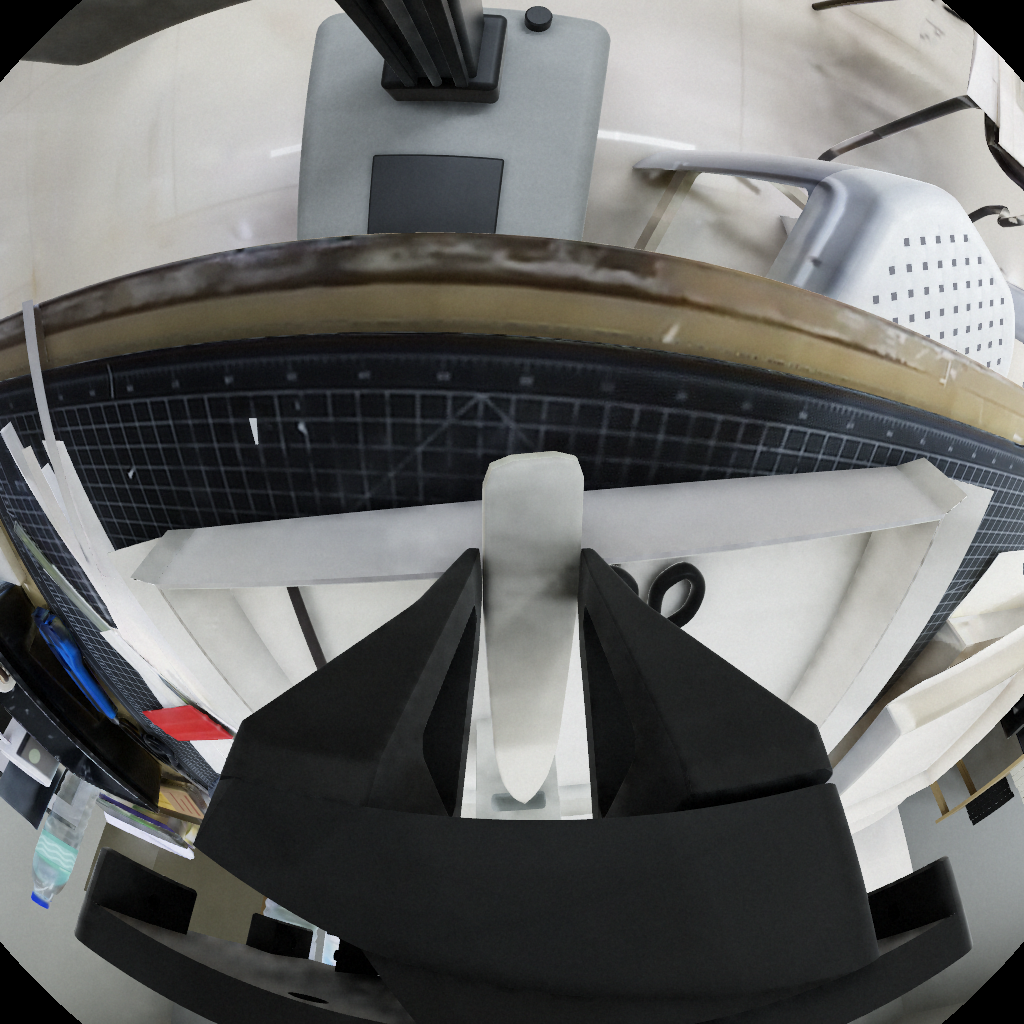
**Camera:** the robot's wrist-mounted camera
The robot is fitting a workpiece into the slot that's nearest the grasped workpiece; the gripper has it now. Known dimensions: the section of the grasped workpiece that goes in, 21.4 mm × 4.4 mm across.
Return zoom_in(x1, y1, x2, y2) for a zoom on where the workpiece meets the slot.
zoom_in(470, 710, 600, 840)
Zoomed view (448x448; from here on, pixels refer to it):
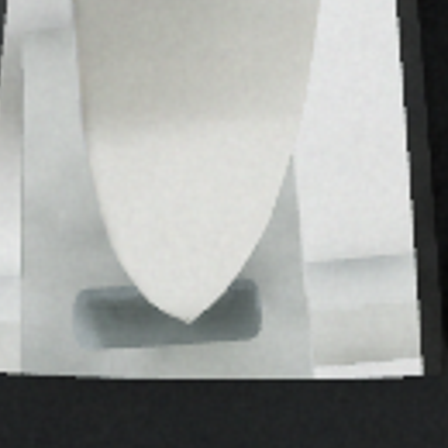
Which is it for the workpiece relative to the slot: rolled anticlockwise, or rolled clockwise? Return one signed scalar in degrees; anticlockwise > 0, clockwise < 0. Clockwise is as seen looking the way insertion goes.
+9
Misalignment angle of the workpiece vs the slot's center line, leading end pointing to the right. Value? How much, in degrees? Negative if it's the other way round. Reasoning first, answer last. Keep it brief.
Leading end at [185, 311]
50 mm back along its center line: [192, 168]
If it were straight, that would be at [151, 176]
The difference has a component of 42.1 px to the right
At about 8.49 px/mm, that's 42.1 / 8.49 = 5.0 mm
Its rear end leans asin(5.0 / 50) = 6° that way, so its leading end points to the left
Final answer: -6
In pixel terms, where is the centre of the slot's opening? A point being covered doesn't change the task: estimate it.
[166, 314]
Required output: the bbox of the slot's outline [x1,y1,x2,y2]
[72, 278, 262, 349]
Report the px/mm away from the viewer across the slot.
6.2
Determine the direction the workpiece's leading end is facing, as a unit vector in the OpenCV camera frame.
[0.00, 0.83, 0.55]
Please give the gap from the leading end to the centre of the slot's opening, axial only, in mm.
0.2 mm
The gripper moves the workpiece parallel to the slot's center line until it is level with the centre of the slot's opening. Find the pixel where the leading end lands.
[185, 312]
